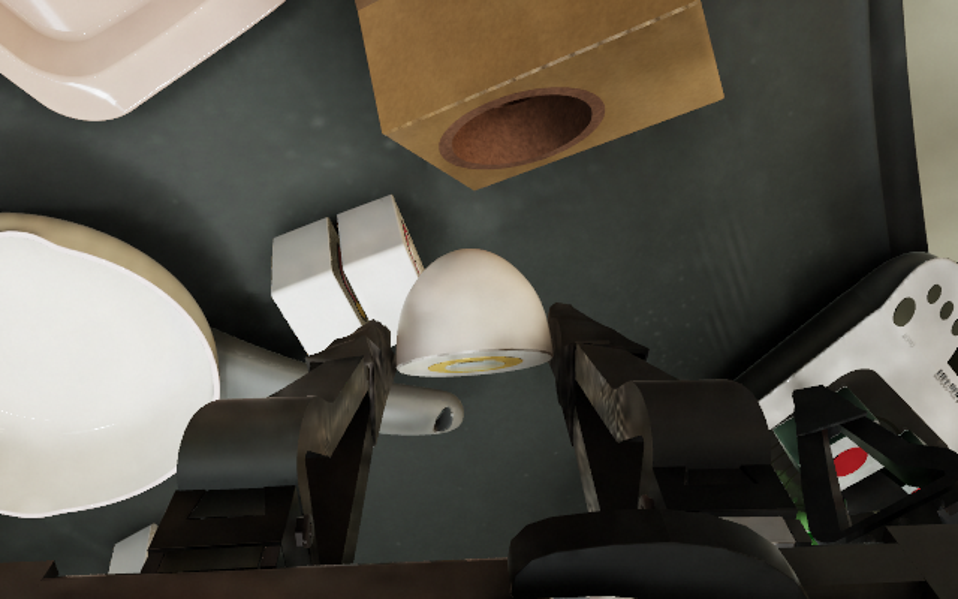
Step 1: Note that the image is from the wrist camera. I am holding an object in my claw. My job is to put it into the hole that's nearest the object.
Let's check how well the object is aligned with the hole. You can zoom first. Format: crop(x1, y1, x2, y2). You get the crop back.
crop(240, 0, 800, 560)
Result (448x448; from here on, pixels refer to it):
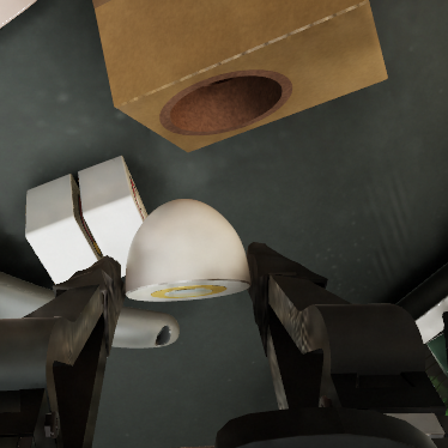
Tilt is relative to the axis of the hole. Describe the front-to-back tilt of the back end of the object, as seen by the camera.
Leaning toward the camera
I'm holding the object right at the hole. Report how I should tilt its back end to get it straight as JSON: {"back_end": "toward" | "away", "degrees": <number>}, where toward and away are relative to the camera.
{"back_end": "away", "degrees": 2}
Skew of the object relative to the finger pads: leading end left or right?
left
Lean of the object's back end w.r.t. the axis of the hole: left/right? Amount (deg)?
left, 7°
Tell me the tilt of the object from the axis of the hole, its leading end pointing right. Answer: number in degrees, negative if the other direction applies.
7
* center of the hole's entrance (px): (225, 106)
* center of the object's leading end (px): (181, 201)
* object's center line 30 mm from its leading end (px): (188, 292)
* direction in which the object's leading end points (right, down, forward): [-0.08, -0.97, 0.23]
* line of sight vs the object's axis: 73°
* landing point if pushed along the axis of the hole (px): (163, 118)
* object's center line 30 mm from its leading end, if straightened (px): (200, 291)
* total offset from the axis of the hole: 21 mm
